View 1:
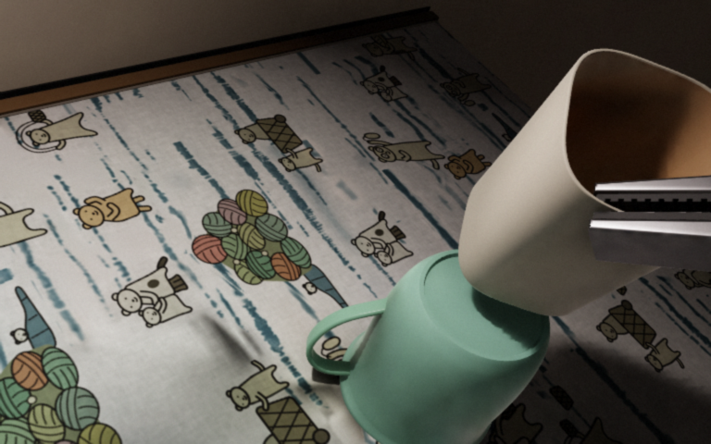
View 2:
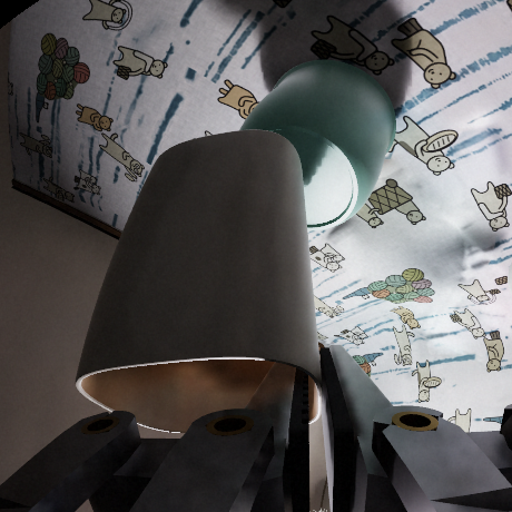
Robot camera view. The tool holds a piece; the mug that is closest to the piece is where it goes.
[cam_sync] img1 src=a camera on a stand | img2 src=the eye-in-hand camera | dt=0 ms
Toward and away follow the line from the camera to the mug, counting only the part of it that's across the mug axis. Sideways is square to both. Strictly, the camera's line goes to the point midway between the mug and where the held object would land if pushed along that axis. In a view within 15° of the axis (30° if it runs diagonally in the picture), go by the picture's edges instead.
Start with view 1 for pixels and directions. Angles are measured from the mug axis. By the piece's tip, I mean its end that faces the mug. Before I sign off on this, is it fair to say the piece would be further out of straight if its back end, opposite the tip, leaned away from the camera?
No

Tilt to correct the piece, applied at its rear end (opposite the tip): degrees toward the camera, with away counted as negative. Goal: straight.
-16°

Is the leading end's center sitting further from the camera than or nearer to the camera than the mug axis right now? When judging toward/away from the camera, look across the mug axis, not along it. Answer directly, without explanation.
Further

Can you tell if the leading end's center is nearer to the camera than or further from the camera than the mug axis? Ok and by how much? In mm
24.4 mm further

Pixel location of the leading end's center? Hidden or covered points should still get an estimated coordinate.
(523, 245)

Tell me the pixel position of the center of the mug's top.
(485, 302)

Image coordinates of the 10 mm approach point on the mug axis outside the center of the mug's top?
(494, 290)

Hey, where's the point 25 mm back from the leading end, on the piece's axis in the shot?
(548, 225)

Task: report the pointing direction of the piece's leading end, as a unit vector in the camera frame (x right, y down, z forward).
[-0.24, 0.39, 0.89]

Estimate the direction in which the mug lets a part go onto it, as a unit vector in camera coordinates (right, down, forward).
[-0.31, 0.64, 0.70]

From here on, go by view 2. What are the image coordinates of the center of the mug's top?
(294, 183)

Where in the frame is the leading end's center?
(231, 190)

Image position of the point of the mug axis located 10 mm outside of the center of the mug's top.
(287, 194)

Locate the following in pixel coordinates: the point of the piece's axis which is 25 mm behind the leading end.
(225, 225)

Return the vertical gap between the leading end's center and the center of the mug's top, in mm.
22.1

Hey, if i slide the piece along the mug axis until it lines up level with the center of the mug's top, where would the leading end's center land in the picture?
(249, 166)

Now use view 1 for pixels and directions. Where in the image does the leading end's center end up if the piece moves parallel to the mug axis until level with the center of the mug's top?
(502, 272)
